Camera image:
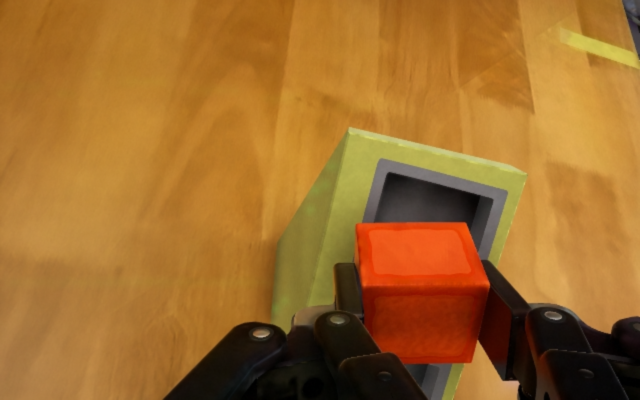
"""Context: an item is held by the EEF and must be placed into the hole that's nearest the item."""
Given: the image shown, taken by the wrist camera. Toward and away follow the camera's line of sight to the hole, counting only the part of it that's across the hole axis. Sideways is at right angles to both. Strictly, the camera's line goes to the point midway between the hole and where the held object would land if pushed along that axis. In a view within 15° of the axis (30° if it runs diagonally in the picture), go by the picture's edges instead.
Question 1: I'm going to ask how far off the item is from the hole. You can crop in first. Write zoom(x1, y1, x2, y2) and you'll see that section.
zoom(270, 40, 580, 350)
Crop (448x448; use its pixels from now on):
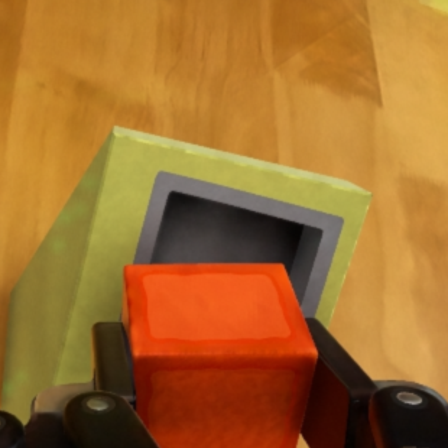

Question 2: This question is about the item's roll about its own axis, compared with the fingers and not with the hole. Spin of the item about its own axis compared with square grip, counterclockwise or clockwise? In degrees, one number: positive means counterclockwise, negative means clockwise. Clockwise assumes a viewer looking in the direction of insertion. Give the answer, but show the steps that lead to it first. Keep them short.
Across its leading end, its midline runs from x=121, y=323 to x=272, y=319
Square in the fingers, that would run from x=121, y=322 to x=271, y=320
So it's rolled about 1° counterclockwise
Answer: 1

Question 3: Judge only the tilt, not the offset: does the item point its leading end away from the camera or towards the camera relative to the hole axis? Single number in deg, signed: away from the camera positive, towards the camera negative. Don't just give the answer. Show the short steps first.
If it were straight, the item would be seen about 21° from end-on
It's seen about 45° from end-on
Its rear end leans 45 - 21 = 24° away from the camera, so its leading end points towards the camera
Answer: -24

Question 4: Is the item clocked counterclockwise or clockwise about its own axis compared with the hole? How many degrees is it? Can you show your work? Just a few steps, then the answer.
Across its leading end, its midline runs from x=121, y=323 to x=272, y=319
Matched to the hole, that would run from x=123, y=310 to x=267, y=331
So it's rolled about 13° counterclockwise
Answer: 13° counterclockwise

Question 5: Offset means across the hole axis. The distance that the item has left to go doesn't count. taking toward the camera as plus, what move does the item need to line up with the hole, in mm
+0.8 mm

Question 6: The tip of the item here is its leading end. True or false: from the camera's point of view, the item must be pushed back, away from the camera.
False

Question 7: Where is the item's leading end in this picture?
x=196, y=321

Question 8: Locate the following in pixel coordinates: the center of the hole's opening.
x=225, y=284

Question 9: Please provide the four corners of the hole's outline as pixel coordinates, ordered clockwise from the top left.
x=169, y=189, x=326, y=227, x=279, y=374, x=129, y=338

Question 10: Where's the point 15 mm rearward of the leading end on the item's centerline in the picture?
x=207, y=367

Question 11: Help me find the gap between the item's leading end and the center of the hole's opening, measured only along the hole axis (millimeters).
16.6

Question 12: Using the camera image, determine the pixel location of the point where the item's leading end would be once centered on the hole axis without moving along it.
x=235, y=304

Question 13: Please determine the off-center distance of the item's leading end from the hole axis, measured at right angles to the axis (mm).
10.1
